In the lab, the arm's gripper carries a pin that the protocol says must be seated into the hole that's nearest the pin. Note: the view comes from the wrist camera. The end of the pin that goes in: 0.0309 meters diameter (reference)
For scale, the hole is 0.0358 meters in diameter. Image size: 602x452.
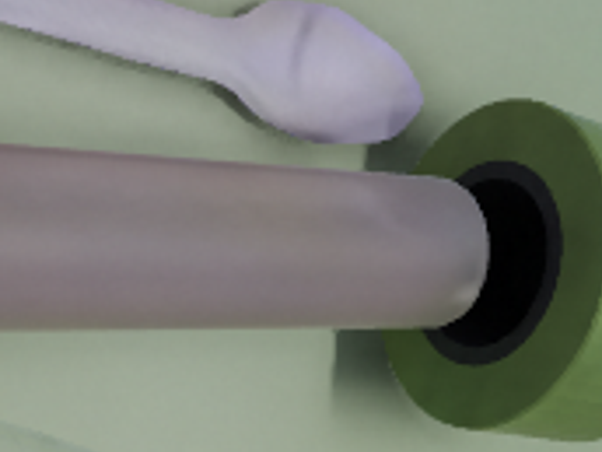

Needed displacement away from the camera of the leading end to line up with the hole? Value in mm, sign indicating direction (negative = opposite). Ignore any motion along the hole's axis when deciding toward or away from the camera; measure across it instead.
-2.8
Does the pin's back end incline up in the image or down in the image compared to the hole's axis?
down
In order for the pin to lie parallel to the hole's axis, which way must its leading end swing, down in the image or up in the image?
down
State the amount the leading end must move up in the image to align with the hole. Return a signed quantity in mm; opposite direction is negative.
-0.1
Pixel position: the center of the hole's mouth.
(482, 262)
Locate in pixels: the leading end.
(443, 252)
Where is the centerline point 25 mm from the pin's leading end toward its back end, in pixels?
(343, 249)
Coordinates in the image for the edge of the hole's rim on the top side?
(503, 176)
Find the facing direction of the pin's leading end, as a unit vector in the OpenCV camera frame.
[0.81, -0.01, 0.59]
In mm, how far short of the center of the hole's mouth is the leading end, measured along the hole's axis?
8.4 mm
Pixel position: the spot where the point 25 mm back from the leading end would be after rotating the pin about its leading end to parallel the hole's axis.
(346, 229)
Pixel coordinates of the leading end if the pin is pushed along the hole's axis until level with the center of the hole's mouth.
(473, 260)
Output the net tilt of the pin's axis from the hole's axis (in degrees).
9°
